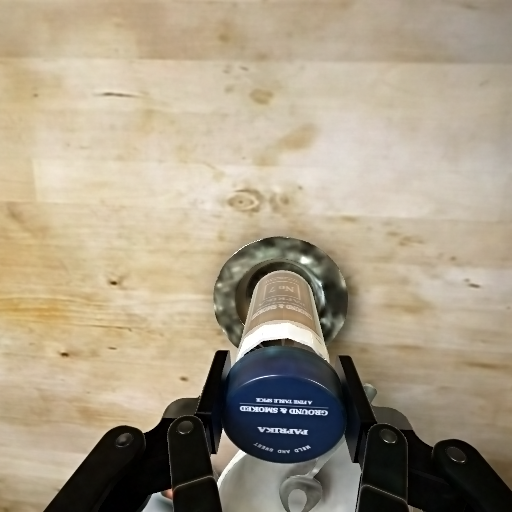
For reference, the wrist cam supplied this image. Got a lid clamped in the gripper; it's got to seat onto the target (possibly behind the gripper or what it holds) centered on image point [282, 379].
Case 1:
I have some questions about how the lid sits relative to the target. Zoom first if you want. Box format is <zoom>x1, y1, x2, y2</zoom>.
<zoom>180, 290, 390, 500</zoom>
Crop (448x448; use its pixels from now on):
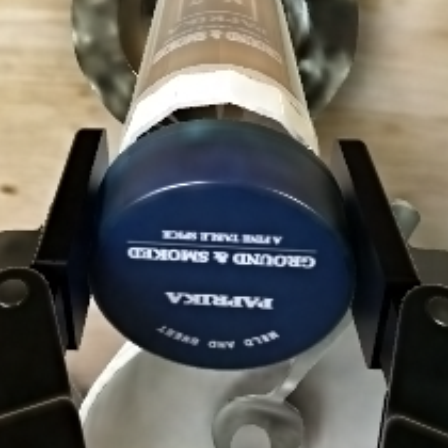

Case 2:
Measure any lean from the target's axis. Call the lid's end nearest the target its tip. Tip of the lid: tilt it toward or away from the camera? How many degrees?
Away, 10°

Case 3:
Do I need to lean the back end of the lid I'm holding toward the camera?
Yes.

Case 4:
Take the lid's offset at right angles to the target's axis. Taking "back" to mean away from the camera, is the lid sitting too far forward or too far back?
too far back

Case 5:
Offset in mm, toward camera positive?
-2 mm

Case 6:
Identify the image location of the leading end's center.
(218,217)

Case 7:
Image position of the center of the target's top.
(218,191)

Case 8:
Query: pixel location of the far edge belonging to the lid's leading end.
(219,303)

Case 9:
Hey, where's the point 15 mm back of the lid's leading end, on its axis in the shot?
(219,280)

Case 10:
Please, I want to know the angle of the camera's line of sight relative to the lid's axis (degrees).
47°

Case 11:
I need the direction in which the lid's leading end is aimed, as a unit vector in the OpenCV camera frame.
[0.07, -0.40, 0.91]

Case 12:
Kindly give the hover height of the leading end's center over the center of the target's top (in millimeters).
6 mm

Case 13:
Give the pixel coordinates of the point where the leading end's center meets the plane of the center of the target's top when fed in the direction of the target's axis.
(218,199)
